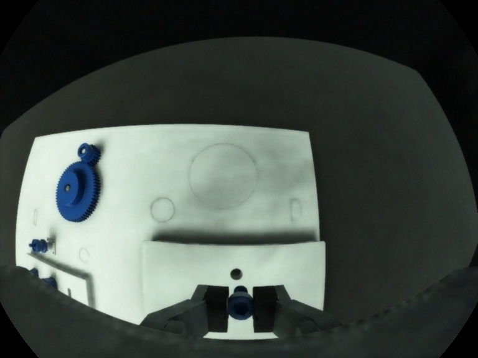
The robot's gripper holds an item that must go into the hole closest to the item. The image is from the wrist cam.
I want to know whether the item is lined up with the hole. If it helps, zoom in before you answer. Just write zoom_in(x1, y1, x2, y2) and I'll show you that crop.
zoom_in(180, 250, 280, 350)
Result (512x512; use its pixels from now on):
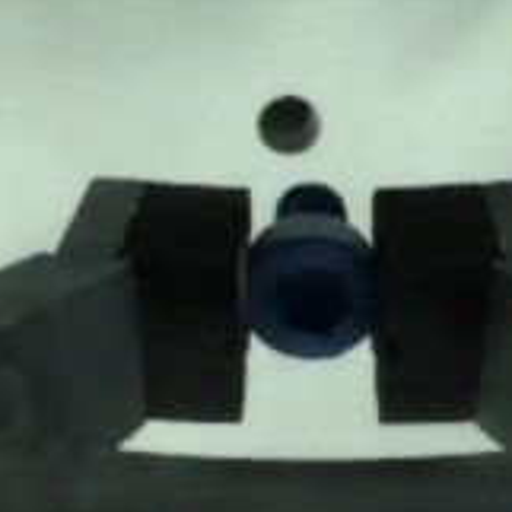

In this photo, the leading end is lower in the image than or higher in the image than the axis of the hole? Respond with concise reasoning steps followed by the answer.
Leading end at [310, 213], hole at [289, 124]
Gap along the axis ≈ 31.6 mm
Pushed straight in, it lands at [288, 150]
Its miss has a component of 25.8 px down in the image
Scale that way ≈ 6.33 px/mm
Offset = 25.8 / 6.33 = 4.1 mm
Answer: lower

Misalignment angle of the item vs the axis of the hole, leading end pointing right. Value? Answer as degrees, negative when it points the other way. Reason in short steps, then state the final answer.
Leading end at [310, 213]
20 mm back along its center line: [309, 270]
If it were straight, that would be at [332, 272]
The difference has a component of 23.0 px left
At about 10.47 px/mm, that's 23.0 / 10.47 = 2.2 mm
Its rear end leans asin(2.2 / 20) = 6° that way, so its leading end points right
Answer: 6

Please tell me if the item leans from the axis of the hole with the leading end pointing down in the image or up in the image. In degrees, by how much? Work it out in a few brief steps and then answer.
Leading end at [310, 213]
20 mm back along its center line: [309, 270]
If it were straight, that would be at [332, 272]
The difference has a component of 2.9 px up in the image
At about 9.09 px/mm, that's 2.9 / 9.09 = 0.3 mm
Its rear end leans asin(0.3 / 20) = 1° that way, so its leading end points down in the image
Answer: down, 1 deg

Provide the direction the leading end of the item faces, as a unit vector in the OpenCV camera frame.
[0.02, 0.31, 0.95]

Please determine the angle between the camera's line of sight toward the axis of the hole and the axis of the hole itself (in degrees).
13 deg

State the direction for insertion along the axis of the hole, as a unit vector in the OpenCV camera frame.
[-0.09, 0.29, 0.95]

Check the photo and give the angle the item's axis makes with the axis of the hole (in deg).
6 deg

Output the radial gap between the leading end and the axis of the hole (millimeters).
4.1 mm
